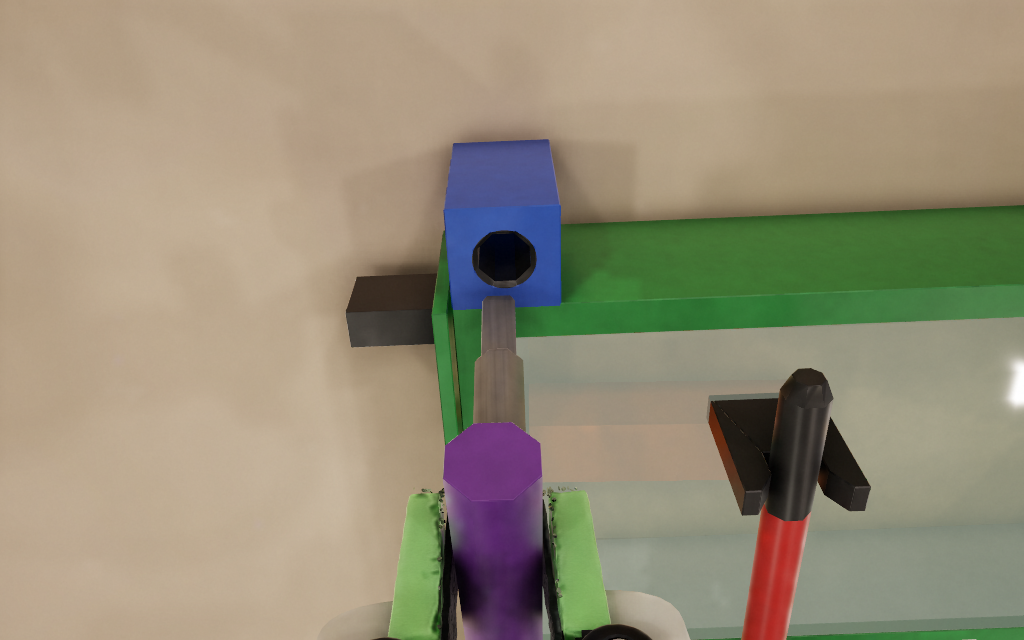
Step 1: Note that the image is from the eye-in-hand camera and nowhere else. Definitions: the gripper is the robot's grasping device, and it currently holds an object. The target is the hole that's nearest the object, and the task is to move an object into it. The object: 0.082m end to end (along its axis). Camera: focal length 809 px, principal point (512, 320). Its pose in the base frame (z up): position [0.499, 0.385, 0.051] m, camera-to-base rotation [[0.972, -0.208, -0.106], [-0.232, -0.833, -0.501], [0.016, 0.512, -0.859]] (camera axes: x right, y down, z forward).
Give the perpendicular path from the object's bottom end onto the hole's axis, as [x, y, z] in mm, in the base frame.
[3.7, 9.5, 0.0]
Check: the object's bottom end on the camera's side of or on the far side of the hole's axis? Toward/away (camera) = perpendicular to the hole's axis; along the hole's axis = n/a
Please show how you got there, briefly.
Leading end at (499, 304), hole at (504, 259)
Gap along the axis ≈ 4.5 mm
Pushed straight in, it lands at (499, 295)
Its miss has a component of 35.6 px away from the camera
Scale that way ≈ 3.54 px/mm
Offset = 35.6 / 3.54 = 10.1 mm
=> Far side
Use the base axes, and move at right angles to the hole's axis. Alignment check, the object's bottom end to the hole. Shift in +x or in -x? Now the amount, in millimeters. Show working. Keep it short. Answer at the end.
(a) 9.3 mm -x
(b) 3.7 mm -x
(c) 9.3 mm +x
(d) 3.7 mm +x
Move right ≈ 1.4 mm, along [0.97, -0.23, 0.00]
Move away from the camera ≈ -10.1 mm, along [-0.23, -0.97, 0.00]
x: 1.4 × 0.97 + -10.1 × -0.23 = 3.7 mm
=> d
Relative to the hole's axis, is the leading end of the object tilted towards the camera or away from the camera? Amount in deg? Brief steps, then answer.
If it were straight, the object would be seen about 30° from end-on
It's seen about 42° from end-on
Its rear end leans 42 - 30 = 12° away from the camera, so its leading end points towards the camera
=> 12° towards
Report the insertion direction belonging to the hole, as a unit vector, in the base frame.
[0.00, 0.00, -1.00]
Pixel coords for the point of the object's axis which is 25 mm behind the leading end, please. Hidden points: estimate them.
(499, 377)
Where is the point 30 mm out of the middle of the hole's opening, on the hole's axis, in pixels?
(505, 322)
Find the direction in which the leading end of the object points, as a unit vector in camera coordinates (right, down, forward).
[-0.02, -0.68, 0.74]
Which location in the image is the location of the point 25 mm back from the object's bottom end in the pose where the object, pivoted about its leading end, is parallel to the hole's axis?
(499, 360)
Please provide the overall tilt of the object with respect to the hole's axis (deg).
12
